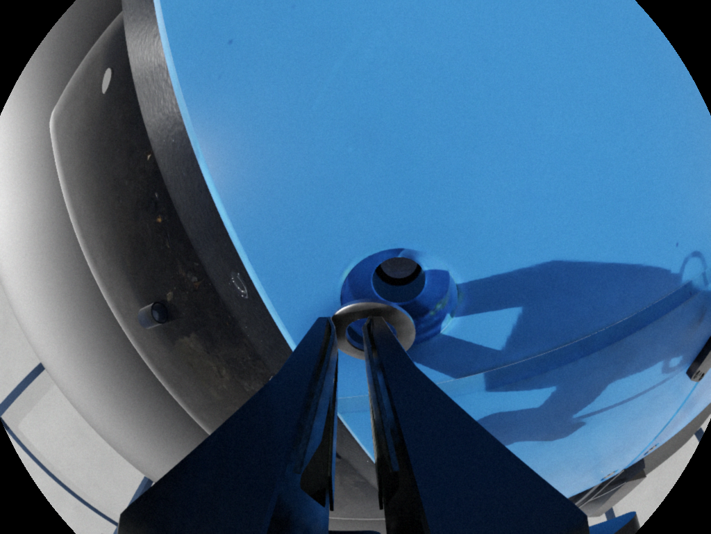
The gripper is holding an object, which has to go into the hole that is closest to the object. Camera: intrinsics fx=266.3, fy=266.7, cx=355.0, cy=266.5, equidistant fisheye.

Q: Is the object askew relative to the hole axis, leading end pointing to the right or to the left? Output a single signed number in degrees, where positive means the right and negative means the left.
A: +0.2

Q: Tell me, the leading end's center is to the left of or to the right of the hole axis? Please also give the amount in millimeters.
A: Left, 9 mm

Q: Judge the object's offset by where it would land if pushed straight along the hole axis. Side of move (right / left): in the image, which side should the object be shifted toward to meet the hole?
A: Right

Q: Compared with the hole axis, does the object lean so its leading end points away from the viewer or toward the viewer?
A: Toward

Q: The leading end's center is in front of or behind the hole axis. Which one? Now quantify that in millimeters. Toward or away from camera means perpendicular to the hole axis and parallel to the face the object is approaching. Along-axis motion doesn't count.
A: Behind, 9 mm

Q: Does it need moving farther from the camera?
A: No.

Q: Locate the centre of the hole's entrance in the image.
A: (399, 304)

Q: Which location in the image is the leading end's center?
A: (371, 330)

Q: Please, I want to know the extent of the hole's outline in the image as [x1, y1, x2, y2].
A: [341, 249, 457, 347]

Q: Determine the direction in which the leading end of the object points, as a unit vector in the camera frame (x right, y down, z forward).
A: [0.12, -0.55, 0.82]

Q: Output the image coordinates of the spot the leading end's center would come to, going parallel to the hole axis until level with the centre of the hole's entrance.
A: (372, 324)
